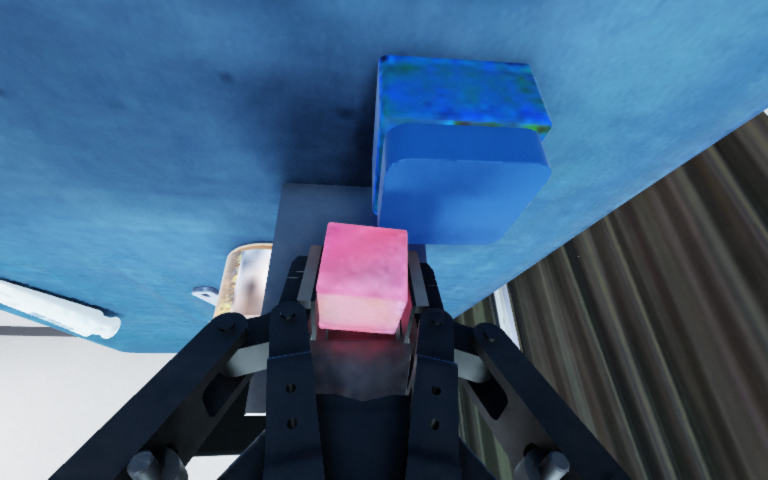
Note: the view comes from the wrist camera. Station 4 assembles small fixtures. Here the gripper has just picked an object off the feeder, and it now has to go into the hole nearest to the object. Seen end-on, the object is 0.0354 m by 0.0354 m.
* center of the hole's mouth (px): (363, 303)
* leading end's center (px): (360, 297)
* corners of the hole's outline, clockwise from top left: (330, 270), (397, 271), (400, 340), (325, 339)
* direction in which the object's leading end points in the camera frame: [-0.12, 0.59, 0.80]
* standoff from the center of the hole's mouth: 8.5 mm
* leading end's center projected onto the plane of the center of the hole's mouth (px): (359, 302)
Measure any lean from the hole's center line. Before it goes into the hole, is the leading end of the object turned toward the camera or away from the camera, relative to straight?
toward
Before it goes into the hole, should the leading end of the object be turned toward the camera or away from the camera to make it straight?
away
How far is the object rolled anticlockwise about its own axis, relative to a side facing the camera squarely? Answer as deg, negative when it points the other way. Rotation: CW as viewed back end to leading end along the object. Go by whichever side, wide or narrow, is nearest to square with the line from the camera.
2
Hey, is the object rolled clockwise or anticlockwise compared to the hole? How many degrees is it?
clockwise, 4°
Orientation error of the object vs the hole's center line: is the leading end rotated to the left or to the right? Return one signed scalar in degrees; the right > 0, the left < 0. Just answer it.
-1
